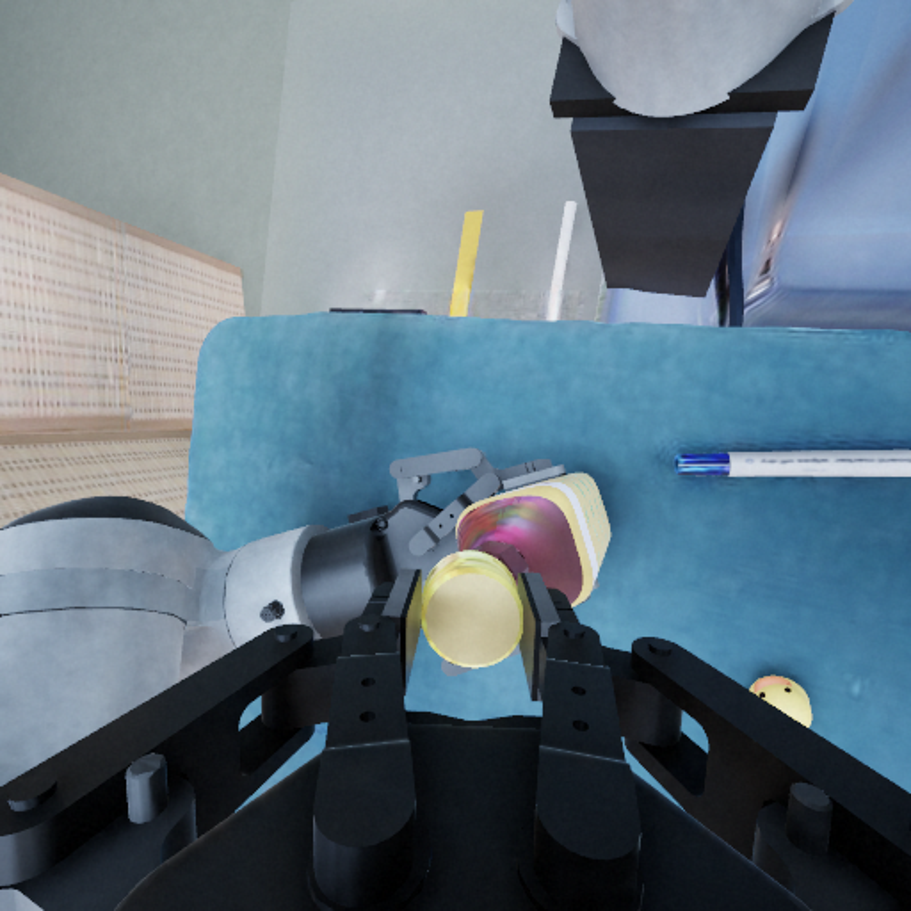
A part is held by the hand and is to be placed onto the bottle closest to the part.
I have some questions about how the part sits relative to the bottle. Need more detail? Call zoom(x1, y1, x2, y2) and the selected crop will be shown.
zoom(390, 520, 570, 700)
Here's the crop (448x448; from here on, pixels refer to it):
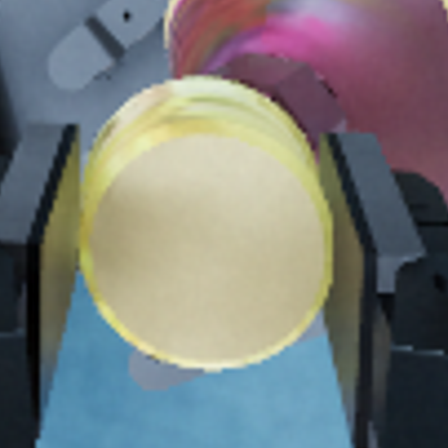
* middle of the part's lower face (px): x=200, y=193
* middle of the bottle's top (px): x=232, y=161
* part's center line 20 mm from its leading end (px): x=202, y=241
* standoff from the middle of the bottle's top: 16.1 mm
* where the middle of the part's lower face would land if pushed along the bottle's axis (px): x=236, y=162
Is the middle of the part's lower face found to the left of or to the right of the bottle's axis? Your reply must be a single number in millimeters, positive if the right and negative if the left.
0.7
